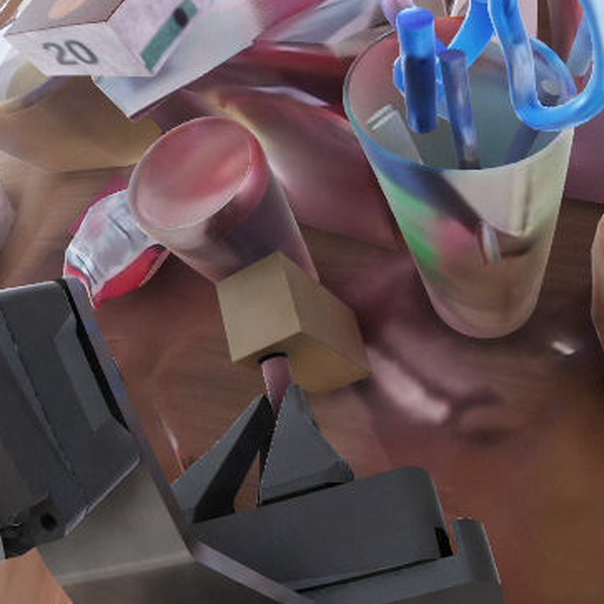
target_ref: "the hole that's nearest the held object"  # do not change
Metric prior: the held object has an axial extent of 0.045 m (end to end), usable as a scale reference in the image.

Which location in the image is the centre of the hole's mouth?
x=272, y=358
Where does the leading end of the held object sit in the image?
x=274, y=362
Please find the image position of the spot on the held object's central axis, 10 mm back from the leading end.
x=280, y=387
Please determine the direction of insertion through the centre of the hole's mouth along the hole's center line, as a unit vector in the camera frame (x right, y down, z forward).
[-0.23, -0.93, 0.30]
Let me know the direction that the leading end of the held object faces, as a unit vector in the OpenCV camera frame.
[-0.23, -0.93, 0.30]
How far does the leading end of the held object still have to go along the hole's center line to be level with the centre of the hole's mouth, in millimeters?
3.5 mm
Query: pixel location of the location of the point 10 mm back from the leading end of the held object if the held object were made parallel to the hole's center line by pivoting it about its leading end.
x=280, y=387
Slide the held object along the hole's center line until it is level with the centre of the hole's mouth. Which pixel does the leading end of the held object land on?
x=272, y=354
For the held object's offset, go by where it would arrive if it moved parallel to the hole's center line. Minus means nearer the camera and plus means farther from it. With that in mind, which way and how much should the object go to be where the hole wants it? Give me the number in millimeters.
+4.7 mm
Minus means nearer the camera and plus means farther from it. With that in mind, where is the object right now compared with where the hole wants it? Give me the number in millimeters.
-4.7 mm
